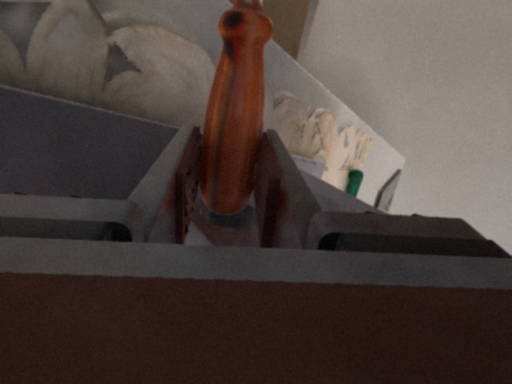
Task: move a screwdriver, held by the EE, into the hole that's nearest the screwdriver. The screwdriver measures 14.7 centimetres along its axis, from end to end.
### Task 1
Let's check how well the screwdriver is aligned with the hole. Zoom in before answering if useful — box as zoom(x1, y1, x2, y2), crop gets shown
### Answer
zoom(80, 0, 380, 300)
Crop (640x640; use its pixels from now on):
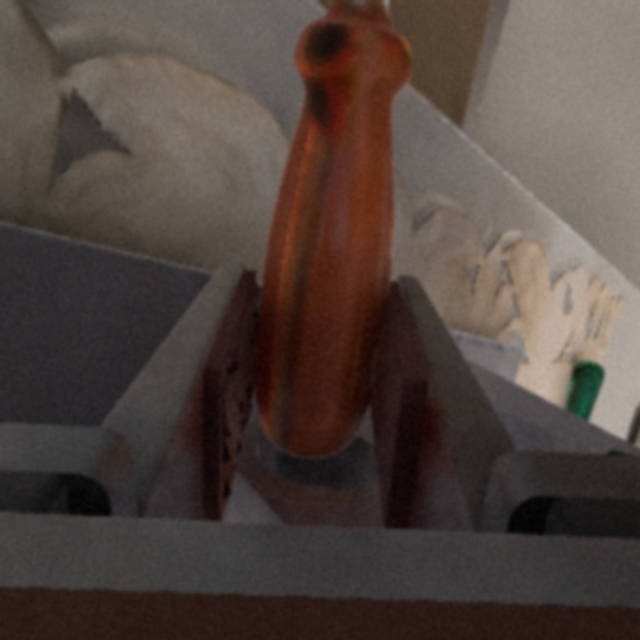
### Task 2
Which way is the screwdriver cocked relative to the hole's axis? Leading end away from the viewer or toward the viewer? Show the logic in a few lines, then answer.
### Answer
If it were straight, the screwdriver would be seen about 65° from end-on
It's seen about 63° from end-on
Its tail end leans 65 - 63 = 2° toward the viewer, so its leading end points away from the viewer
So: Away
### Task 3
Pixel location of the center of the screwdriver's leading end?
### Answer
(306, 448)
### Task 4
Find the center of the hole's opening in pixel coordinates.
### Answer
(324, 456)
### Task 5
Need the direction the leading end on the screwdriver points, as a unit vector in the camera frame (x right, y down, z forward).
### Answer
[-0.15, 0.91, 0.39]
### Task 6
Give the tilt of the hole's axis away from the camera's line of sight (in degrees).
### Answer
64
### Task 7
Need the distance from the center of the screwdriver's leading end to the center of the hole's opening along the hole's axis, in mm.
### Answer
1.9
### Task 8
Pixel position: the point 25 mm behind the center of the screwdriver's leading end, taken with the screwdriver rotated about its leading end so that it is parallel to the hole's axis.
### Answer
(325, 307)
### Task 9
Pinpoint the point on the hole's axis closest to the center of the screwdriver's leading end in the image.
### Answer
(325, 446)
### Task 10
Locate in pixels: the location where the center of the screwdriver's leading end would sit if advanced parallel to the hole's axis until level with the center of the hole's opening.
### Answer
(305, 458)
